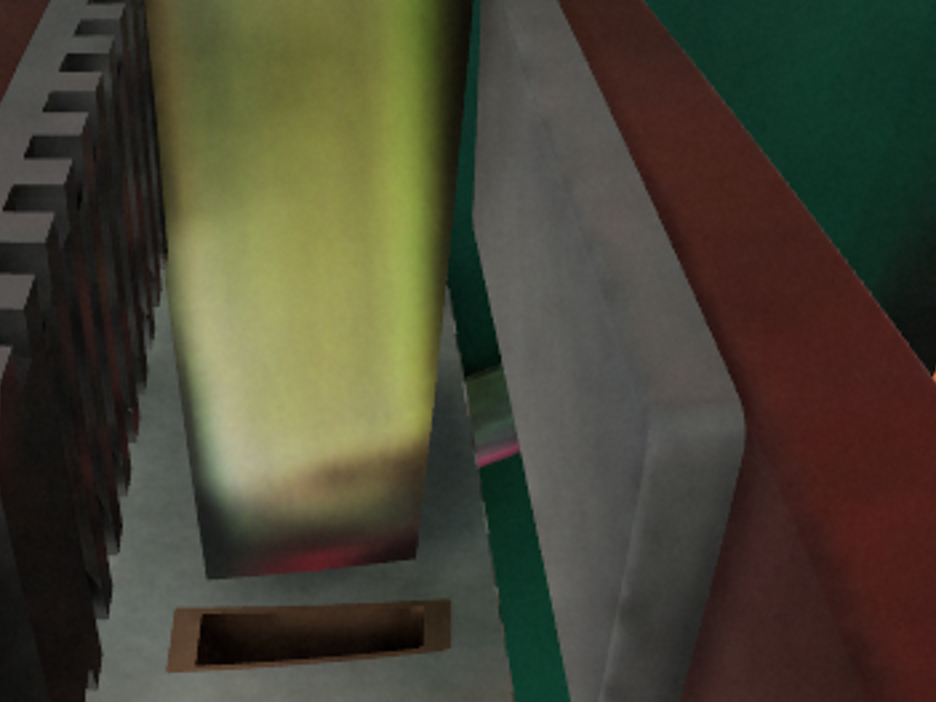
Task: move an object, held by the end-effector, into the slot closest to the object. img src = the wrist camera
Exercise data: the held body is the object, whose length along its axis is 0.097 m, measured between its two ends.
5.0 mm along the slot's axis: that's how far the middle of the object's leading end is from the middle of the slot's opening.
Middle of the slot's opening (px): [311, 637]
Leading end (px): [313, 556]
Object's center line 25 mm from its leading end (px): [307, 364]
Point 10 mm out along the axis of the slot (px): [309, 575]
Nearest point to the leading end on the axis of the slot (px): [310, 607]
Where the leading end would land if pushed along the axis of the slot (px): [313, 587]
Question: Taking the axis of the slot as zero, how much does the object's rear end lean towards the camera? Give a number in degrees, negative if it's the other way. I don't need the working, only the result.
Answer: 1
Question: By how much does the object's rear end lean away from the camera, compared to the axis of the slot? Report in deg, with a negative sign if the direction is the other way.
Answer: -1
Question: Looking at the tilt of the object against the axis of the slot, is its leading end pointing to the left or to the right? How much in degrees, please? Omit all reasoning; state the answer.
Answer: 0°
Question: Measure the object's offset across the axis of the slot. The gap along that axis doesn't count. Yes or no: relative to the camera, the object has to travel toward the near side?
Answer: Yes
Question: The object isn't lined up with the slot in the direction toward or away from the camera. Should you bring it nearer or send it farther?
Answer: Nearer
